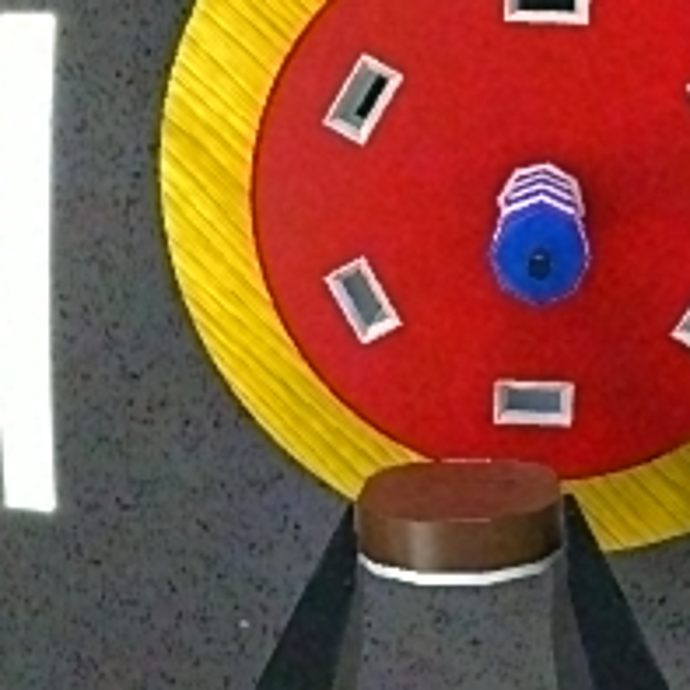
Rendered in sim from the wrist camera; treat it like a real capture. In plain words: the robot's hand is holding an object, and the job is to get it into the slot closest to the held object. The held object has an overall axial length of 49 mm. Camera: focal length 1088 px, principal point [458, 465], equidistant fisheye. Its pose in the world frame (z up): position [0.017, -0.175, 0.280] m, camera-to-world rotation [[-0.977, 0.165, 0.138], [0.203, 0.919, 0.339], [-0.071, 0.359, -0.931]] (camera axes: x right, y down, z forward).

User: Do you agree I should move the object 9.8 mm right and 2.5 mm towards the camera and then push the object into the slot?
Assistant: Not yet. Swing the object's rear end 9° away from the camera, pivoting on its leading end. Turn it 3° clockwise, as seen from its rear end. Then make that move, and guide it straight in.
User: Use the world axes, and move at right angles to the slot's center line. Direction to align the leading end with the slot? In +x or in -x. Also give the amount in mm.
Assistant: 10.2 mm -x
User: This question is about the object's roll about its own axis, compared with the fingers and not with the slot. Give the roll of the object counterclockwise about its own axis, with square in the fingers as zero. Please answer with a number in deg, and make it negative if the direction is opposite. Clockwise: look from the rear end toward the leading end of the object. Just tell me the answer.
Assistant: +3
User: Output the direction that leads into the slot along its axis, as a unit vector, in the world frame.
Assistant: [0.00, 0.00, -1.00]
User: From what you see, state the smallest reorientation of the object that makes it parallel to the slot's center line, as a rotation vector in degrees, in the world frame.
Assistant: [-8, 3, 0]
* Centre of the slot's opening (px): [533, 403]
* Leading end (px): [469, 463]
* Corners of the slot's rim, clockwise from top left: [501, 386], [567, 389], [565, 419], [500, 417]
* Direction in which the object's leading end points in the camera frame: [0.04, -0.21, 0.98]
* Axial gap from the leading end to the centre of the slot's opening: 27.1 mm
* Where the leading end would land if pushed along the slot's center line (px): [478, 410]
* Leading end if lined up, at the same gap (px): [532, 455]
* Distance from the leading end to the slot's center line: 10.2 mm
